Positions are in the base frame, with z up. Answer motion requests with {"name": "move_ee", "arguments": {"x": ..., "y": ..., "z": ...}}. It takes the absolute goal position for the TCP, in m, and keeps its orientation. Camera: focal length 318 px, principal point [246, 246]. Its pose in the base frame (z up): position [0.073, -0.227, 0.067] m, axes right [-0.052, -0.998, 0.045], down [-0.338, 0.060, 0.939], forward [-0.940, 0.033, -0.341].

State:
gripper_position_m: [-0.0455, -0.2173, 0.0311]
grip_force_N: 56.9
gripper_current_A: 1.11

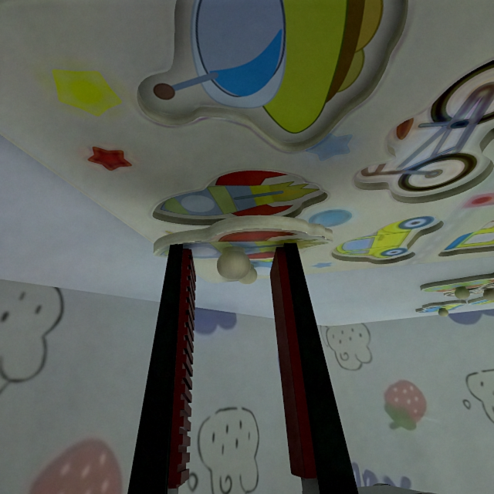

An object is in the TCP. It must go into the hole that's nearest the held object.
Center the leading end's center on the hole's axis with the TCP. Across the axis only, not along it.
{"name": "move_ee", "arguments": {"x": -0.0454, "y": -0.2167, "z": 0.0311}}
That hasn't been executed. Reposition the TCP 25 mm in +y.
{"name": "move_ee", "arguments": {"x": -0.0455, "y": -0.1923, "z": 0.0311}}
